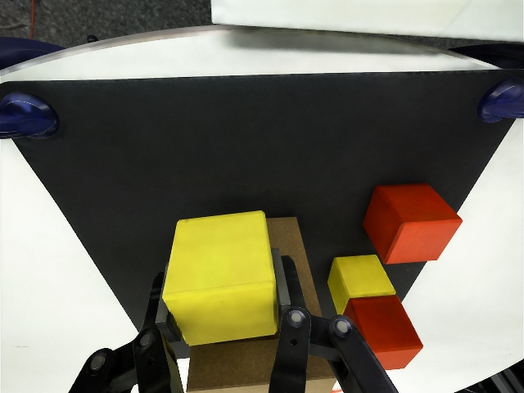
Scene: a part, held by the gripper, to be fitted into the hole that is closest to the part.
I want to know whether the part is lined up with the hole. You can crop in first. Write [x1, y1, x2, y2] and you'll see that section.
[100, 143, 350, 393]
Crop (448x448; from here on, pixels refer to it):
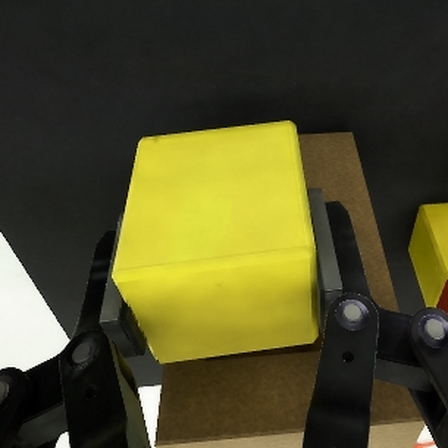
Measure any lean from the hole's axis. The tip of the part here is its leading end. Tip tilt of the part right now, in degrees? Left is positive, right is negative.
-4°
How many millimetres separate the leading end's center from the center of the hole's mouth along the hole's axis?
23.2 mm
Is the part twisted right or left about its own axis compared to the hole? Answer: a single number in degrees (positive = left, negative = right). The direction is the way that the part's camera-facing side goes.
-1
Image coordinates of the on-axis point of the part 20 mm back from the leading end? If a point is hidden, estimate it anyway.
(228, 246)
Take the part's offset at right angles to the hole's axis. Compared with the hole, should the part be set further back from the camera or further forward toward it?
Further back
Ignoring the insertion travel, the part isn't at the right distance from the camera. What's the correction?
Move it farther from the camera.
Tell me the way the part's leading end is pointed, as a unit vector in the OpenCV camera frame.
[0.06, 0.77, 0.63]
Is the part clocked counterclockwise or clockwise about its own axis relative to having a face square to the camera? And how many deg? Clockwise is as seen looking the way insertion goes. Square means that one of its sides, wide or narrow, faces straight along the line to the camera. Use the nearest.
clockwise, 12°
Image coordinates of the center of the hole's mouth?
(268, 284)
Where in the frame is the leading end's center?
(236, 280)
